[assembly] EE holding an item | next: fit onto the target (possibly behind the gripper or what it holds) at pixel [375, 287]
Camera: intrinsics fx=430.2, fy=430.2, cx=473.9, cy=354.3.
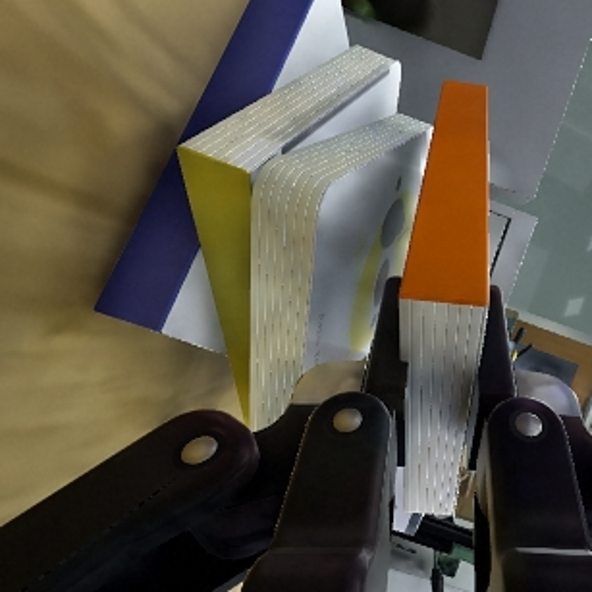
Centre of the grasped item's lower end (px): (421, 299)
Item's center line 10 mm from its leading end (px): (454, 302)
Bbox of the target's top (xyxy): [295, 122, 439, 491]
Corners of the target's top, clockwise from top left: (322, 191), (439, 122), (394, 321), (295, 491)
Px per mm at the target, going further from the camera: 0.6
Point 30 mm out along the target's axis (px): (461, 316)
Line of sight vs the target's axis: 78 deg
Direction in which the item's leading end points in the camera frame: [-0.99, -0.08, -0.06]
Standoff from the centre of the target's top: 17 mm
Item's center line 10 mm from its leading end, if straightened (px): (452, 310)
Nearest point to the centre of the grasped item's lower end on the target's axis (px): (423, 303)
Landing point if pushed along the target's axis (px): (368, 281)
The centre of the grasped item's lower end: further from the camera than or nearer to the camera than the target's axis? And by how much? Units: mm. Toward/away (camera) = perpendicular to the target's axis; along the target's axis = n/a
Hard to tell from this view: somewhere between 17 mm nearer and 4 mm nearer. I'd look again from closer, or from another side.
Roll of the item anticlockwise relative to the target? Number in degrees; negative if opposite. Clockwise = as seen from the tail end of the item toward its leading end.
12
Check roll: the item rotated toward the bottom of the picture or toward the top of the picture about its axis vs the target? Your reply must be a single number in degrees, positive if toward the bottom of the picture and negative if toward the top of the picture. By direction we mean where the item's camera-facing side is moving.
12
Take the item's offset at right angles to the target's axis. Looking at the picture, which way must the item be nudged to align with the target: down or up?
Down
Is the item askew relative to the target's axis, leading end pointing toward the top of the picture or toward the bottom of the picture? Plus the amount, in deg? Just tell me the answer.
14 deg down
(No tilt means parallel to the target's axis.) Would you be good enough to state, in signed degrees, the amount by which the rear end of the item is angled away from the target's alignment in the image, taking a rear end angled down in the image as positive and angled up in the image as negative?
-14°
